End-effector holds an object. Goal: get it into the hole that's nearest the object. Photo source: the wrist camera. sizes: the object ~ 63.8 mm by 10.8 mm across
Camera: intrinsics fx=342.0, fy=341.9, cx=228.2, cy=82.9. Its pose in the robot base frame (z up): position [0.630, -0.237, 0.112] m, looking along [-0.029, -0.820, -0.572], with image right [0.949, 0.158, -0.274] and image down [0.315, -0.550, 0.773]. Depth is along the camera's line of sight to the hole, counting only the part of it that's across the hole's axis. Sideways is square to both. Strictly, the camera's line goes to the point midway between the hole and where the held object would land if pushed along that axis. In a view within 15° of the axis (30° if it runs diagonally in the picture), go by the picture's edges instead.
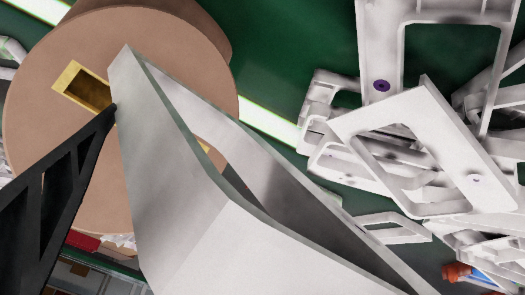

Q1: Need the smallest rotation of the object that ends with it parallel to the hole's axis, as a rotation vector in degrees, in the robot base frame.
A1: [-10, 6, 1]
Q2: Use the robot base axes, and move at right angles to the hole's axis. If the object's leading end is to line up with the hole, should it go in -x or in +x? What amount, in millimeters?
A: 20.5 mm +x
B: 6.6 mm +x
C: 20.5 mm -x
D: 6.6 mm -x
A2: D
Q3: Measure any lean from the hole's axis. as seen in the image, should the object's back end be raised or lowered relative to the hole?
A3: it should be raised.
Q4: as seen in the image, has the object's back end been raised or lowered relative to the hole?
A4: it's been lowered.
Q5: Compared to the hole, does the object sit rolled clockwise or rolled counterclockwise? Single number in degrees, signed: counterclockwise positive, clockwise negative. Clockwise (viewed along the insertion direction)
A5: +1
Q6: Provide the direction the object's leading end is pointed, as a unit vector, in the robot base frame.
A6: [-0.44, -0.66, -0.61]
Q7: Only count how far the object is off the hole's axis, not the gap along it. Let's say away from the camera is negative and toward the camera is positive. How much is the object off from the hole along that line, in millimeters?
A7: -5.1 mm
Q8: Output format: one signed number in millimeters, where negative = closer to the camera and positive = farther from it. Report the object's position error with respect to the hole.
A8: 5.1
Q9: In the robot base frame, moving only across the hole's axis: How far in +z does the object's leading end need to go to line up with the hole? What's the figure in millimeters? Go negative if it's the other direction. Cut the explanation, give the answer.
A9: +14.1
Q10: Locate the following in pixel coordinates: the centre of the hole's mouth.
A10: (139, 121)
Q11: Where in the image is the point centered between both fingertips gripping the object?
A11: (237, 154)
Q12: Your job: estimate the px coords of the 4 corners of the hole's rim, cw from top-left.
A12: (81, 67), (202, 145), (188, 167), (62, 92)
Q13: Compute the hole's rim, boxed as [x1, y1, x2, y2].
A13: [62, 67, 202, 167]
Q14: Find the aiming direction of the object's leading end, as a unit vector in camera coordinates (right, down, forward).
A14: [-0.36, -0.24, 0.90]
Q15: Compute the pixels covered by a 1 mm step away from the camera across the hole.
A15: 2.2
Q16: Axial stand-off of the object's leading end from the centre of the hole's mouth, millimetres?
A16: 30.7 mm
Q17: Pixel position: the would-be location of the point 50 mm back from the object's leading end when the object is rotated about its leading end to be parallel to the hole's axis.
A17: (264, 130)
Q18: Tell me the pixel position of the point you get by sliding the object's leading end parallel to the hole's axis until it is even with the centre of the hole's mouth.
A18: (165, 96)
